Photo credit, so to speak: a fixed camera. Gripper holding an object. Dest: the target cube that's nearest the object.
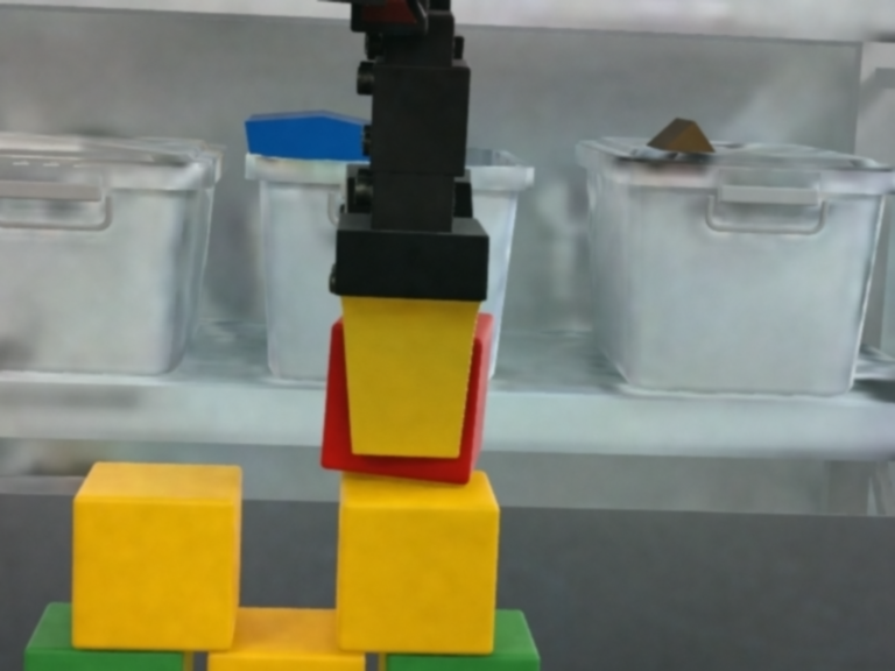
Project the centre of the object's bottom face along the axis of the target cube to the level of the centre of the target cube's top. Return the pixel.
[402, 467]
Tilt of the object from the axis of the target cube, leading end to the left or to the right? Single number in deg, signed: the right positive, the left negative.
-2.7
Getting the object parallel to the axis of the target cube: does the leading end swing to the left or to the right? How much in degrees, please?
Right, 2.7°
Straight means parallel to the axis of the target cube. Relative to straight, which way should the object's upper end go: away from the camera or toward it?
Its upper end should go away from the camera.
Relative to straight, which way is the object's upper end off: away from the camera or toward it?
Its upper end is off toward the camera.
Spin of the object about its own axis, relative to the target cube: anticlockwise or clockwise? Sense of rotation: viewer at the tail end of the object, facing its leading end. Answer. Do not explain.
Clockwise
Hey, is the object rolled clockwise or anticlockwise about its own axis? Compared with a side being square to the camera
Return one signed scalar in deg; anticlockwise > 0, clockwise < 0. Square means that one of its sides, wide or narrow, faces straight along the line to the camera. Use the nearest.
-6.0
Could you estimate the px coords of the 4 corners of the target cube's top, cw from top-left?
[340, 466], [486, 469], [500, 506], [341, 502]
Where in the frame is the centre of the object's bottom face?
[403, 459]
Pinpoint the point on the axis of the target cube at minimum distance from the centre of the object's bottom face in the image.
[417, 477]
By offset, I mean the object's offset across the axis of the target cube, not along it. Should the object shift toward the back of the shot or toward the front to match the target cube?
Toward the front
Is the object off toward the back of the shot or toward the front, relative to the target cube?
Toward the back
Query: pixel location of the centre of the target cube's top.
[417, 485]
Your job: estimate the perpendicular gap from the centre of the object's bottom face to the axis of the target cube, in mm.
15.8 mm
